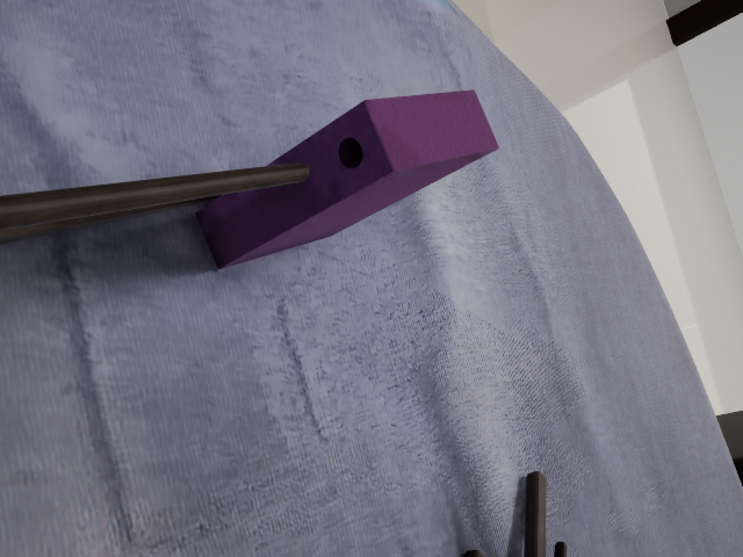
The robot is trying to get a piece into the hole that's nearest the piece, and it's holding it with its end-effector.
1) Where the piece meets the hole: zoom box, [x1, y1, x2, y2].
[230, 80, 400, 250]
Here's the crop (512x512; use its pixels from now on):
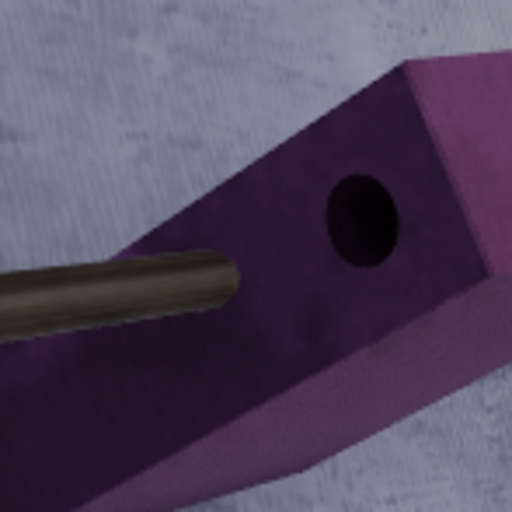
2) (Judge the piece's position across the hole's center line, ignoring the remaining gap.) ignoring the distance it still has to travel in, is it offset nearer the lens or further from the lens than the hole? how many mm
further from the lens, 6.0 mm
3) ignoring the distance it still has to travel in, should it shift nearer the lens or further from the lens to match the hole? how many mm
nearer the lens, 6.0 mm
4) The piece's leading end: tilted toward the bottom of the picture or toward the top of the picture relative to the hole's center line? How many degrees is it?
2.0° down
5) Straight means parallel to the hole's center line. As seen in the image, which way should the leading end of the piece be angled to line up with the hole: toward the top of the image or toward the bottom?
top
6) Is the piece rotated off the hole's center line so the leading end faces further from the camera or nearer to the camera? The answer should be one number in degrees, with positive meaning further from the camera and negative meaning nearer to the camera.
3.8
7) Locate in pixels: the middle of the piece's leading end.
(222, 277)
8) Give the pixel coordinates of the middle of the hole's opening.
(361, 221)
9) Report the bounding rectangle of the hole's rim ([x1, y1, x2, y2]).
[325, 173, 398, 268]
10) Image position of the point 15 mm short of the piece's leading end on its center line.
(96, 294)
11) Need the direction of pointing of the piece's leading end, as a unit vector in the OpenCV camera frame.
[0.56, -0.20, 0.81]
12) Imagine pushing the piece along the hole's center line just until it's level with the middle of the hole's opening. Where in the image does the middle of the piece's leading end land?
(311, 260)
